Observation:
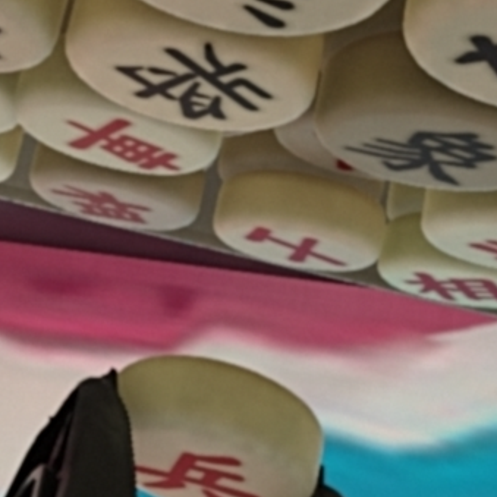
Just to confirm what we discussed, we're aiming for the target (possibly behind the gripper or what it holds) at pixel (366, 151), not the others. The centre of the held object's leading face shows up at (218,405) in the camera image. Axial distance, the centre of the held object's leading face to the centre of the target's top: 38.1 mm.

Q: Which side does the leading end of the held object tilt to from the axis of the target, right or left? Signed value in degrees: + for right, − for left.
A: 3

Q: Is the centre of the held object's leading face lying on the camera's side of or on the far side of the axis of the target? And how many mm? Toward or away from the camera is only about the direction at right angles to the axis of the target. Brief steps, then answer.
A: Leading end at (218,405), target at (366,151)
Gap along the axis ≈ 38.1 mm
Pushed straight on, it lands at (275,116)
Its miss has a component of 19.1 px towards the camera
Scale that way ≈ 2.57 px/mm
Offset = 19.1 / 2.57 = 7.4 mm
Final answer: camera's side, 7.4 mm

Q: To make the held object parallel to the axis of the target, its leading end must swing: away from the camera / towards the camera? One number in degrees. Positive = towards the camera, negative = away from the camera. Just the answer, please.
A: 20
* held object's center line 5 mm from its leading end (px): (208,443)
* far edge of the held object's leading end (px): (212,449)
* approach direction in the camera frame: [0.20, -0.94, 0.28]
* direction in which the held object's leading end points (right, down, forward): [0.25, -0.77, 0.59]
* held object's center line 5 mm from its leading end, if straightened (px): (210,447)
